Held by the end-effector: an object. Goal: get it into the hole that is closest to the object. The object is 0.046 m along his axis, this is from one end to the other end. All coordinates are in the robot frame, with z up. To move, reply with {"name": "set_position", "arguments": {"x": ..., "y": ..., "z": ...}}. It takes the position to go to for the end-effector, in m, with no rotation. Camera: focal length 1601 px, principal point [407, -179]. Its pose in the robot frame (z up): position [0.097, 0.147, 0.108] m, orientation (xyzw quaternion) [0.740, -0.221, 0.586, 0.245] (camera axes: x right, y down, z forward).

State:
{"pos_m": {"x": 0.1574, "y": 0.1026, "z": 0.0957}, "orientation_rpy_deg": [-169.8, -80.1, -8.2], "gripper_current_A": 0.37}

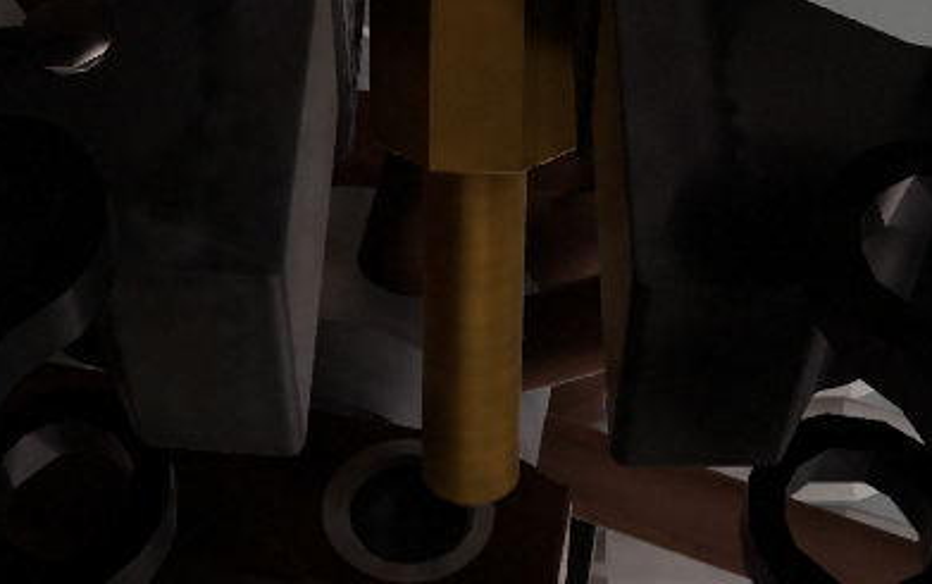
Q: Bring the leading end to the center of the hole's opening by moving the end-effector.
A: {"name": "set_position", "arguments": {"x": 0.1566, "y": 0.1007, "z": 0.0926}}
